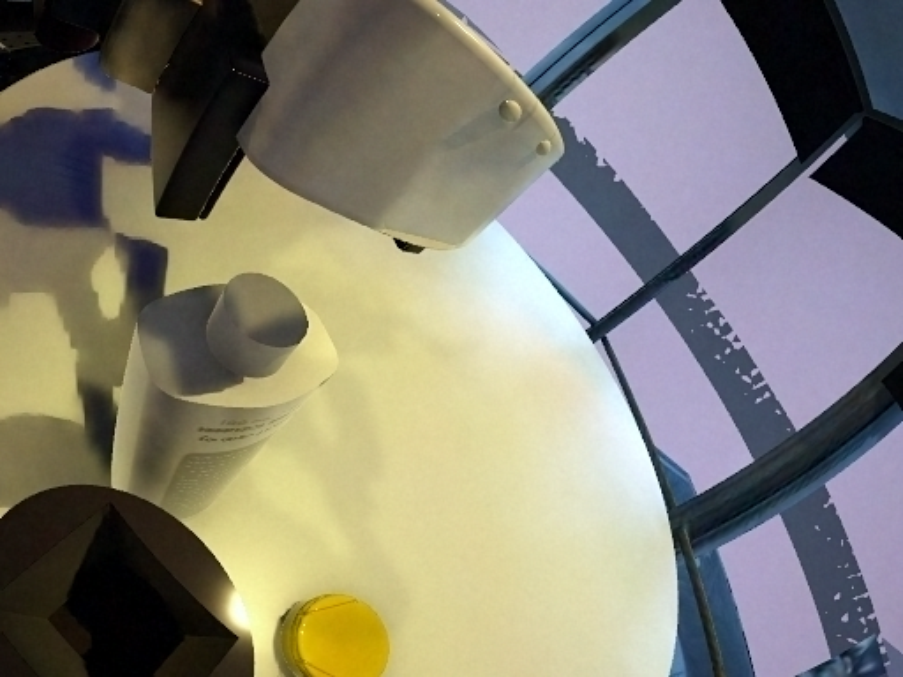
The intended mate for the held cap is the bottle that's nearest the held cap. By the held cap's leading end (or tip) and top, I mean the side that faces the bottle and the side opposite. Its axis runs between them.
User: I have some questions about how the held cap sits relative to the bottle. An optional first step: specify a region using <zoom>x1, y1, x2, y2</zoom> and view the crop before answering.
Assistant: <zoom>190, 0, 600, 410</zoom>
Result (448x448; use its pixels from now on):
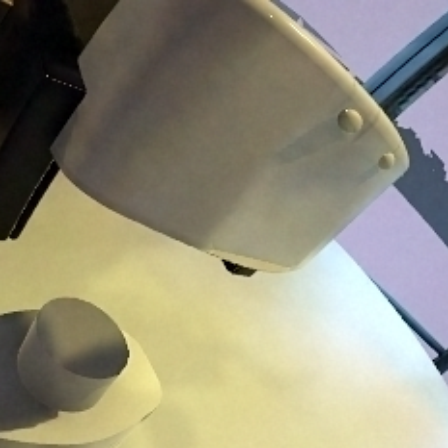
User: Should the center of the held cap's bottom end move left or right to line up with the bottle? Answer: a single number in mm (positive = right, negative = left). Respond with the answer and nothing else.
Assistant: -0.3
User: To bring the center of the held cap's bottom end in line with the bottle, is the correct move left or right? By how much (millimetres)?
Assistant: 0.3 mm left
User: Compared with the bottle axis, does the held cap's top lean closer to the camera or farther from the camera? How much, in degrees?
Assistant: 2° farther
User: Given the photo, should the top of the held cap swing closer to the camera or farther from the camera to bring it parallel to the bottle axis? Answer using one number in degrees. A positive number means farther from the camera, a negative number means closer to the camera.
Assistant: -2
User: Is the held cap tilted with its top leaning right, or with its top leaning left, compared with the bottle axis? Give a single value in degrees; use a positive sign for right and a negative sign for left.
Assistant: -1
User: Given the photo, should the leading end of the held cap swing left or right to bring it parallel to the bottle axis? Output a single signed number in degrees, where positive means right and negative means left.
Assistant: -1
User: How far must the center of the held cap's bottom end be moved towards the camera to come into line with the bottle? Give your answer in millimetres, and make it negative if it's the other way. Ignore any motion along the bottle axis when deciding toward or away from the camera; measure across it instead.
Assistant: -0.4
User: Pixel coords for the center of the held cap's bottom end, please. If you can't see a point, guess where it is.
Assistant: (196, 193)
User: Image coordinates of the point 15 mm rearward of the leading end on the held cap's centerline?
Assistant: (269, 108)
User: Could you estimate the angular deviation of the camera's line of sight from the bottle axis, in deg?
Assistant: 49
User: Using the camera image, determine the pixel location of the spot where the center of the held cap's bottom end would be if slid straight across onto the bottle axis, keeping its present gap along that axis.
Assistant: (194, 191)
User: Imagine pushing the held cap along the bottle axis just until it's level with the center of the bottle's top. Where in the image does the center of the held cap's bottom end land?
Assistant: (85, 338)
